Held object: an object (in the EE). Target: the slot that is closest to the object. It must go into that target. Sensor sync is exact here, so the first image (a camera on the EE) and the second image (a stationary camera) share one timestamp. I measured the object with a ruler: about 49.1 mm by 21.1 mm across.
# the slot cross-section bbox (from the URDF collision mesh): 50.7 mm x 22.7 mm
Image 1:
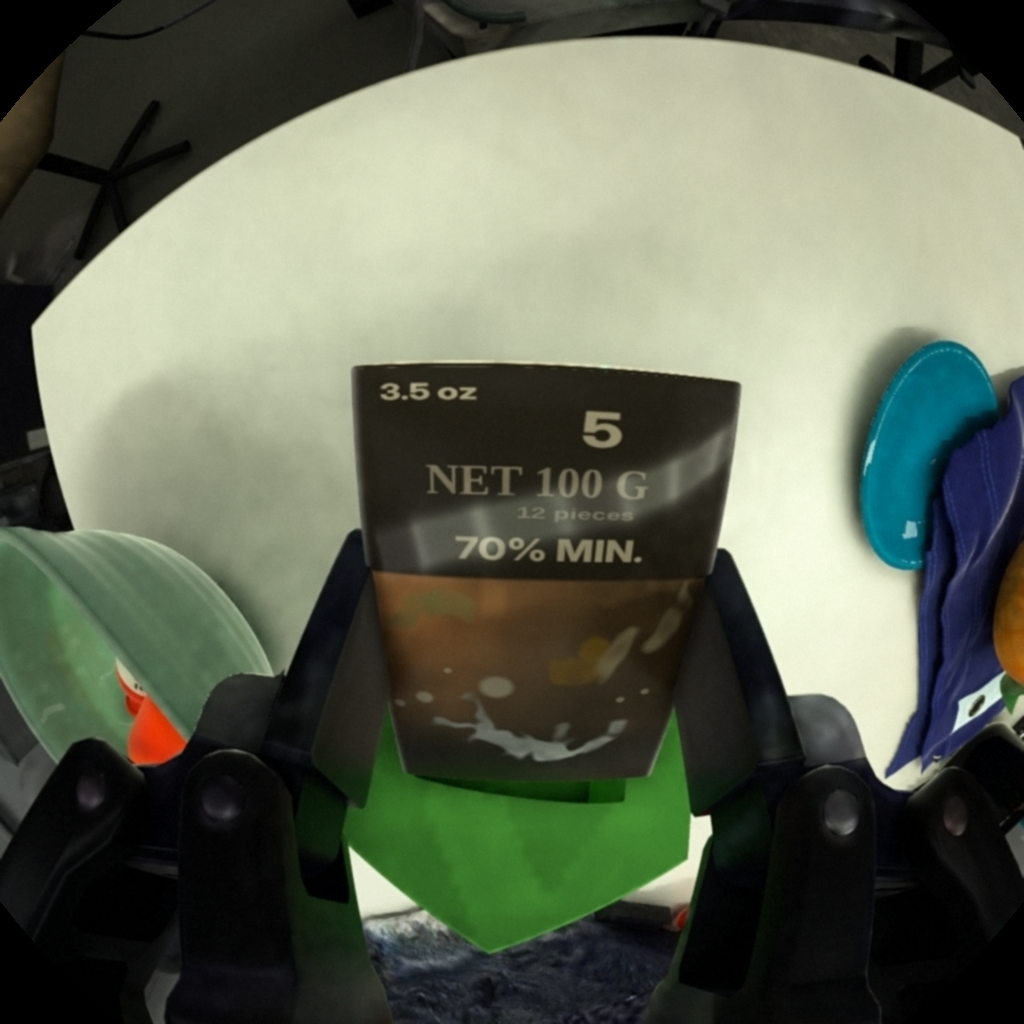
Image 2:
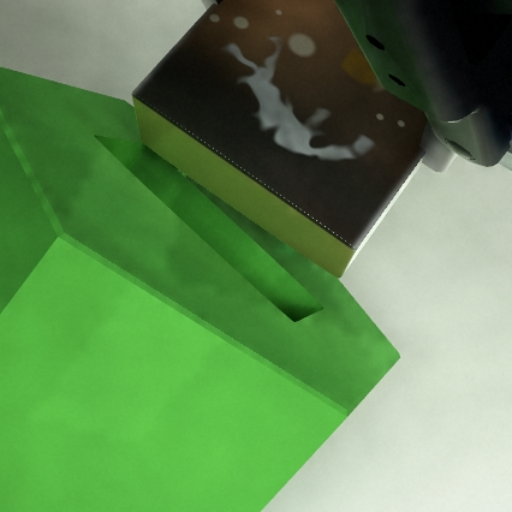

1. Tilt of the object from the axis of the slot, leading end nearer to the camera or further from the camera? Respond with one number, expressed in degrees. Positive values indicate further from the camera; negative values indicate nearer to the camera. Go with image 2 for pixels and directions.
-31.8

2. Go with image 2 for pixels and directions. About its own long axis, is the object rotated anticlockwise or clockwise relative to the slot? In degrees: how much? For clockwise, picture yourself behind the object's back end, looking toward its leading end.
anticlockwise, 4.9°

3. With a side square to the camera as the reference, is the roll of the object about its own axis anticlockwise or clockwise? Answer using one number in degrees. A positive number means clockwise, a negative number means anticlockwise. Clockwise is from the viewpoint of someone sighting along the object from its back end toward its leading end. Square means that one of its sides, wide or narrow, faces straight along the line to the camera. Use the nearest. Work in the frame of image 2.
12.2

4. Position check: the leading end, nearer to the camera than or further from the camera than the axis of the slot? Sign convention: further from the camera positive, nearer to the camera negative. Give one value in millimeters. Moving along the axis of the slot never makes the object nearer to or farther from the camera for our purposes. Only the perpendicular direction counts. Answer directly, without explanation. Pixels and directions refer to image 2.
-0.1

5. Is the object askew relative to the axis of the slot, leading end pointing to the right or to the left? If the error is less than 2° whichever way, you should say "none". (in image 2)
none

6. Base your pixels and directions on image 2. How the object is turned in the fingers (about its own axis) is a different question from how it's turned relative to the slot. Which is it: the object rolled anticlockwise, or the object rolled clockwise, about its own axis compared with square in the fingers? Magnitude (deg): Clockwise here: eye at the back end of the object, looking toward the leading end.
anticlockwise, 1.4°
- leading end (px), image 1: (527, 745)
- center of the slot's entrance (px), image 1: (522, 749)
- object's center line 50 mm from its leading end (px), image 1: (541, 525)
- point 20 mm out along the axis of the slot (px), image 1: (537, 736)
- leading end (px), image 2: (240, 193)
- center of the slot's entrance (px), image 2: (214, 225)
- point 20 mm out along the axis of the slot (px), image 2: (279, 145)
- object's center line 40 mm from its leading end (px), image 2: (355, 50)
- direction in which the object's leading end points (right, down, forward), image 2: [-0.55, 0.78, -0.32]
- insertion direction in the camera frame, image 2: [-0.64, 0.73, 0.22]
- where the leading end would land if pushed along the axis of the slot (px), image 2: (214, 225)
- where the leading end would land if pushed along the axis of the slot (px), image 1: (521, 750)
